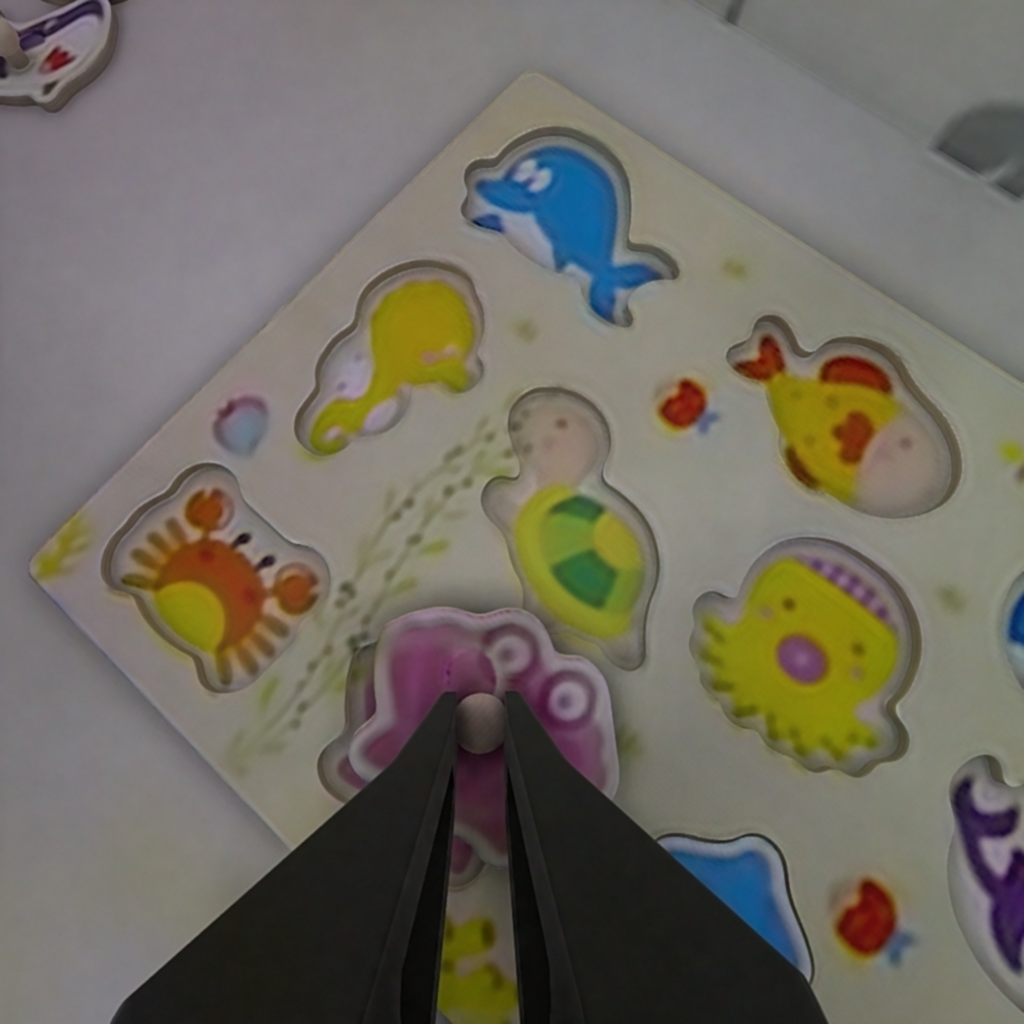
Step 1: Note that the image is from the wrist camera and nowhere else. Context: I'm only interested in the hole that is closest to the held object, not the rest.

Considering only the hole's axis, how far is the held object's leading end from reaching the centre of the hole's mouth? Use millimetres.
Can't tell exactly when looking along the axis: roughly 2 to 17 mm. A look from the side would help.
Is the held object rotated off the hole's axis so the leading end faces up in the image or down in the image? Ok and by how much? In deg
9° up
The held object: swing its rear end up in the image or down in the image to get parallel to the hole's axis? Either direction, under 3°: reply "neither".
Up
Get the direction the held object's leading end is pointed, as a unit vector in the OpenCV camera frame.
[-0.08, 0.05, 1.00]
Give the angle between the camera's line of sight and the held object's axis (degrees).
19
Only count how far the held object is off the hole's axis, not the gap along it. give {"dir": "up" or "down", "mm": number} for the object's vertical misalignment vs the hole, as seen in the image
{"dir": "up", "mm": 8}
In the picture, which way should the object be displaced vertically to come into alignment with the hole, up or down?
Down
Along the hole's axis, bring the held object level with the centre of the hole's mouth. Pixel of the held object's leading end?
[491, 714]
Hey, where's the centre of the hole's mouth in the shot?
[447, 746]
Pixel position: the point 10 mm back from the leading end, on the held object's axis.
[490, 736]
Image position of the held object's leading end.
[488, 720]
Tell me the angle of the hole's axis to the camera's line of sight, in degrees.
14
